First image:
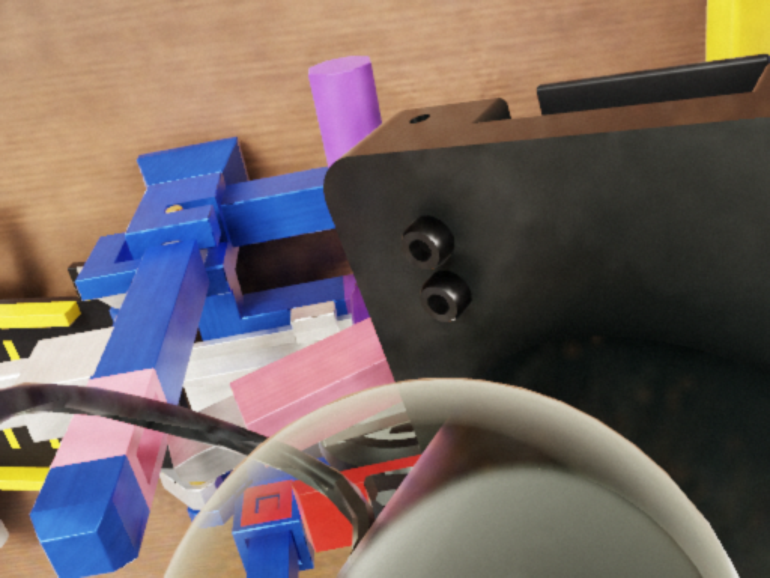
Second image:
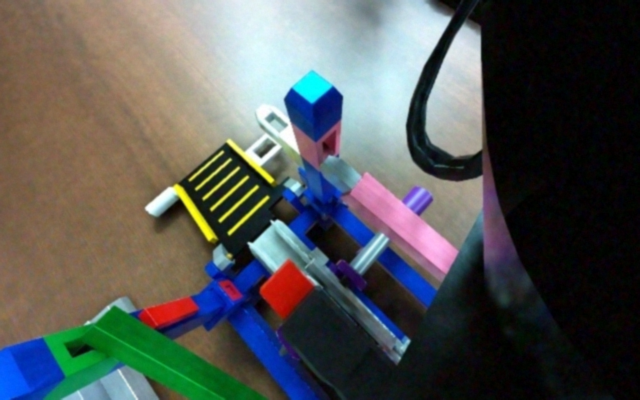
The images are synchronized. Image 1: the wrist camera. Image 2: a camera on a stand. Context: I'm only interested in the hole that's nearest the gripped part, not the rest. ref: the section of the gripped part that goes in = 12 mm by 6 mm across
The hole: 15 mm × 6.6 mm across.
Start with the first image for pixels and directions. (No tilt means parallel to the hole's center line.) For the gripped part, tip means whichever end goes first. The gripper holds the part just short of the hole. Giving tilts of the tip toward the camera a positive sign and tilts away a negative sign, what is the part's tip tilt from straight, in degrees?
+10°
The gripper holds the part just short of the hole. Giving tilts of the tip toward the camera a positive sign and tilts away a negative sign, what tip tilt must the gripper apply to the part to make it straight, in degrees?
-10°
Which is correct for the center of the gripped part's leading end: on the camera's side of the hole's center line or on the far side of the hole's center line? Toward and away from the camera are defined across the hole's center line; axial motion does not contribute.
far side
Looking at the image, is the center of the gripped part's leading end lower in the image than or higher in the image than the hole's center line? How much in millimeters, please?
lower, 4 mm
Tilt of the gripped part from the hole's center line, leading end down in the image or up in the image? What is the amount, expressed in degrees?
down, 15°
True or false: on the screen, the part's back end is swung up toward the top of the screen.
True
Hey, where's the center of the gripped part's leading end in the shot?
(173, 459)
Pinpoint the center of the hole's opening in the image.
(151, 436)
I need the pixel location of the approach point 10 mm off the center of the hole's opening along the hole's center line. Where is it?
(210, 425)
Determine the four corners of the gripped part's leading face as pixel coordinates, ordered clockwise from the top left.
(164, 433), (174, 451), (183, 487), (172, 468)
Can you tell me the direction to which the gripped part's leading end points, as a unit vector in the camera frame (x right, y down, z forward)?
[-0.89, 0.41, -0.19]
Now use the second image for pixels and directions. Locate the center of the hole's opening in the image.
(329, 148)
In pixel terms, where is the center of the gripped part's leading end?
(323, 161)
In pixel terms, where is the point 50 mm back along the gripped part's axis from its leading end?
(424, 246)
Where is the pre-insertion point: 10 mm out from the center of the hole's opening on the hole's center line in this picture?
(349, 165)
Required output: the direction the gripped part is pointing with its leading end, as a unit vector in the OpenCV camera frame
[-0.77, -0.63, -0.09]
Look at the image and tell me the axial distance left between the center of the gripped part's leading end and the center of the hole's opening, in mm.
2 mm
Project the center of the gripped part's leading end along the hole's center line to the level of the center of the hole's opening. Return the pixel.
(319, 157)
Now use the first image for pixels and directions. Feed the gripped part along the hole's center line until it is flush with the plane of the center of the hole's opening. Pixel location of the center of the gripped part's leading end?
(160, 461)
